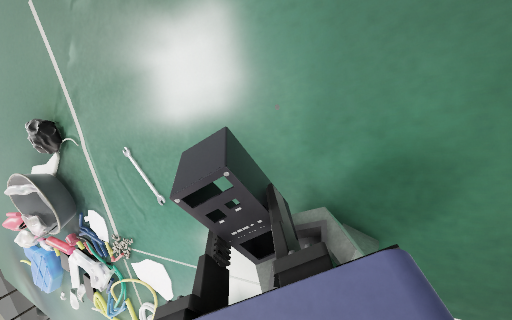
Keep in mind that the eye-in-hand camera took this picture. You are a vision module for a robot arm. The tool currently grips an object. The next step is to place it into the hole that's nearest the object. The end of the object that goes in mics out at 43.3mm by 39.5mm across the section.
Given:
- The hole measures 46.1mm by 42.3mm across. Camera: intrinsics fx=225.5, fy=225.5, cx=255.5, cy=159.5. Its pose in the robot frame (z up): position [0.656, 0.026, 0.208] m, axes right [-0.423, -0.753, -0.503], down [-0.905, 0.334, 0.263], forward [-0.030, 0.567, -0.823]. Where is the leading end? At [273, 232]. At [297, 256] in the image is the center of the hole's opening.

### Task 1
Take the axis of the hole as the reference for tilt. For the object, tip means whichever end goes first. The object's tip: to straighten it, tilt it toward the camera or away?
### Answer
Toward, by 7°.
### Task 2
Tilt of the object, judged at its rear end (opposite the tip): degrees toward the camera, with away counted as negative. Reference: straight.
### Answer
7°
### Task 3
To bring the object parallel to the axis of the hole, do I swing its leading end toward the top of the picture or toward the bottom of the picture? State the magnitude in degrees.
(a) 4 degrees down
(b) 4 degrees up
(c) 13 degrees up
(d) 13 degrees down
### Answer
b
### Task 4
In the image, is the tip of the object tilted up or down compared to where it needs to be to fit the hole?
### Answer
down
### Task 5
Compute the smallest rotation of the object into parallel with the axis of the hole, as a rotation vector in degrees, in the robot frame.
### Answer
[-5, 1, 7]
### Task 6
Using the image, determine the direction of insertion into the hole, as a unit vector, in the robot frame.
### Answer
[-0.84, 0.00, -0.54]
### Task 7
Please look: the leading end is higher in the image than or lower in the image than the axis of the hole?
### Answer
Higher
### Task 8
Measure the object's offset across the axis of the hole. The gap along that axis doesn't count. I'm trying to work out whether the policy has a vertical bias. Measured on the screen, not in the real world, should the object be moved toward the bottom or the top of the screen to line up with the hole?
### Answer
Bottom
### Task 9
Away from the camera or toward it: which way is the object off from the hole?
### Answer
away
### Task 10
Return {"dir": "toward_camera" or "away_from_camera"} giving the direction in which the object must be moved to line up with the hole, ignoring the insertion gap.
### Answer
{"dir": "toward_camera"}
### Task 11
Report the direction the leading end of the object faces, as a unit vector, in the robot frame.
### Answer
[-0.82, 0.15, -0.55]
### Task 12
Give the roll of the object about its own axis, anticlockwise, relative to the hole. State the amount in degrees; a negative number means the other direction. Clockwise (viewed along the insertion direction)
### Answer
19
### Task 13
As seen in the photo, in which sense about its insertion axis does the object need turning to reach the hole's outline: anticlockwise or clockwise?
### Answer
clockwise
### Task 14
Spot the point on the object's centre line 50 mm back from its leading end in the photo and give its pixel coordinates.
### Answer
[241, 200]
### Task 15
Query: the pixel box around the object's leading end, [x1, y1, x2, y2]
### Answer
[251, 203, 300, 265]
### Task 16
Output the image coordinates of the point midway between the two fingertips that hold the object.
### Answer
[246, 205]
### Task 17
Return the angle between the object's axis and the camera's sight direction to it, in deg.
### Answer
40 degrees
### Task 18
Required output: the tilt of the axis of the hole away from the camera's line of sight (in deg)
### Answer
39 degrees
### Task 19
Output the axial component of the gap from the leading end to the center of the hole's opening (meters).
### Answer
0.0194 m
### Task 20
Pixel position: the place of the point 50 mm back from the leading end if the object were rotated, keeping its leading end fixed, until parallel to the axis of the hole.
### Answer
[233, 201]
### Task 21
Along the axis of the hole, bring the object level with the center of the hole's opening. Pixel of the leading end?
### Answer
[286, 242]
